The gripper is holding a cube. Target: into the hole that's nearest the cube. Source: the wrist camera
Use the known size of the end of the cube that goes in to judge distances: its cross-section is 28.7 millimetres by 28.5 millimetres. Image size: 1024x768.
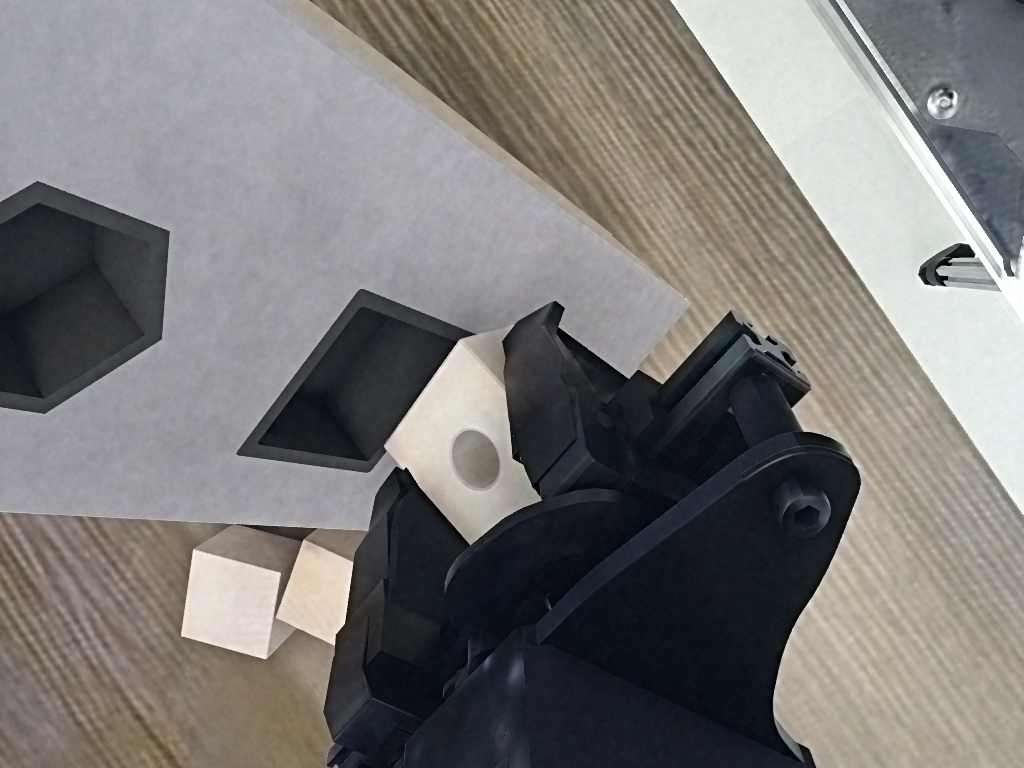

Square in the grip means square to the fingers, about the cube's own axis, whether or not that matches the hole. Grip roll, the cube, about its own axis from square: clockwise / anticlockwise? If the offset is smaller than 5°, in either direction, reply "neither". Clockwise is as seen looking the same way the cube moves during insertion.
anticlockwise

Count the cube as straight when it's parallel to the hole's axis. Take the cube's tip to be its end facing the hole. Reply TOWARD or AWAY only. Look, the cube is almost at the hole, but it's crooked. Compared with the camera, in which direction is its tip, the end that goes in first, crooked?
TOWARD

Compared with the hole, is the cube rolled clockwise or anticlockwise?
anticlockwise
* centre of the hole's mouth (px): (365, 391)
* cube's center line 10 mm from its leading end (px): (504, 416)
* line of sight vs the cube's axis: 71°
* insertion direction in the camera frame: [-0.61, -0.63, 0.48]
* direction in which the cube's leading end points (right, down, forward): [-0.64, -0.71, 0.29]
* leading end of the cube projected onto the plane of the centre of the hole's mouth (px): (432, 337)
